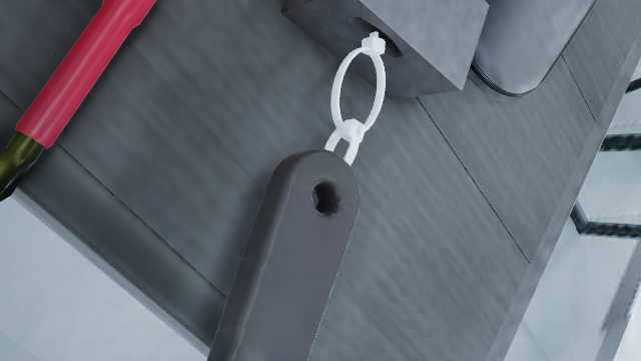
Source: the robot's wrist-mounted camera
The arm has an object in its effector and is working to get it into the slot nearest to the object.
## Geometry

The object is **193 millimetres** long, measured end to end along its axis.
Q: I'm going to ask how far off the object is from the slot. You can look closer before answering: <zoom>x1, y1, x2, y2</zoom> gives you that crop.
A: <zoom>220, 0, 480, 260</zoom>
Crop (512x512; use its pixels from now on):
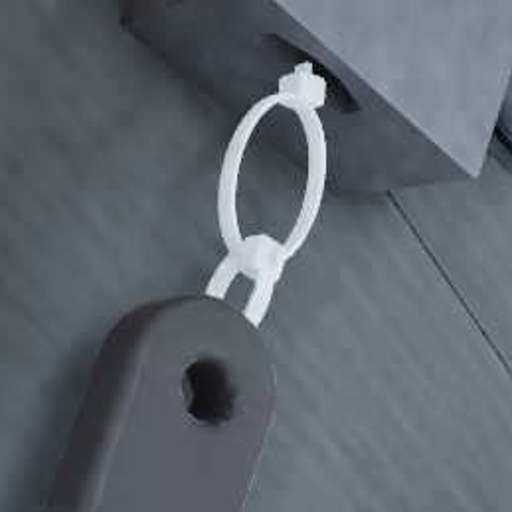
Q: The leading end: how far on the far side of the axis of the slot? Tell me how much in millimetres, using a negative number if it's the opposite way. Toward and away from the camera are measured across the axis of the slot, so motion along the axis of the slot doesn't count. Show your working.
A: Leading end at [309, 69], slot at [308, 75]
Gap along the axis ≈ 0.1 mm
Pushed straight in, it lands at [310, 68]
Its miss has a component of 7.2 px closer to the camera
Scale that way ≈ 3.94 px/mm
Offset = 7.2 / 3.94 = 1.8 mm
So: -1.8
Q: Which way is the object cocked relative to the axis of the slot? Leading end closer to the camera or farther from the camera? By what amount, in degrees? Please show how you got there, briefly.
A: If it were straight, the object would be seen about 60° from end-on
It's seen about 58° from end-on
Its rear end leans 60 - 58 = 2° closer to the camera, so its leading end points farther from the camera
So: Farther, 2°
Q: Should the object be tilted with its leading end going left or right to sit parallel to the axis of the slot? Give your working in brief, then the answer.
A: Leading end at [309, 69]
50 mm back along its center line: [190, 425]
If it were straight, that would be at [178, 423]
The difference has a component of 12.1 px right
At about 8.5 px/mm, that's 12.1 / 8.5 = 1.4 mm
Its rear end leans asin(1.4 / 50) = 2° that way, so its leading end points left
So: Right
